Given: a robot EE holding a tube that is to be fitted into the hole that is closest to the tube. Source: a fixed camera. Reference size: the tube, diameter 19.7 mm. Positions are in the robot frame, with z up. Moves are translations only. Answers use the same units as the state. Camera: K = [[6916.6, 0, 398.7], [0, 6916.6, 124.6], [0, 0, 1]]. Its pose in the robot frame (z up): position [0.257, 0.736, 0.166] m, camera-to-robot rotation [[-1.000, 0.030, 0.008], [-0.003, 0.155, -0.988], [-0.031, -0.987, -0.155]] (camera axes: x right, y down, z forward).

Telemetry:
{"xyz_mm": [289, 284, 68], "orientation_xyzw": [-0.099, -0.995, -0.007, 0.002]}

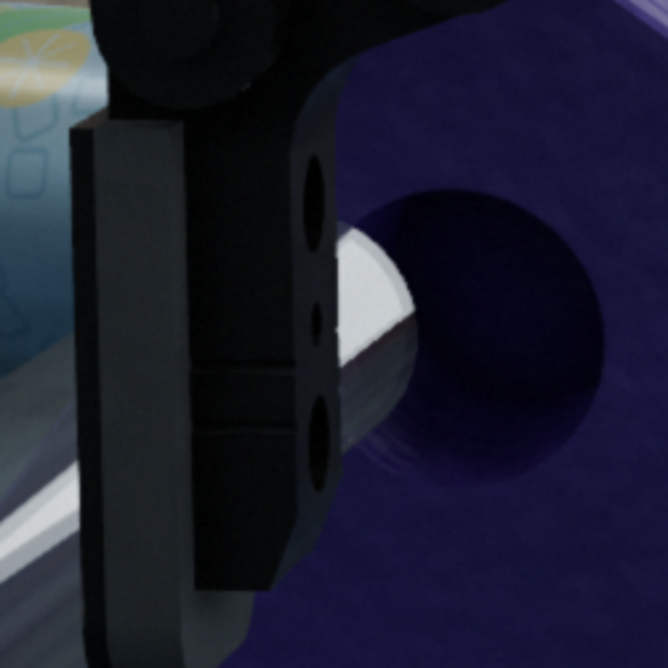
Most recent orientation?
[-0.099, -0.995, -0.007, 0.002]

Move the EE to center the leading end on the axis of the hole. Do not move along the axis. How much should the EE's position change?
[-10, 2, -3]
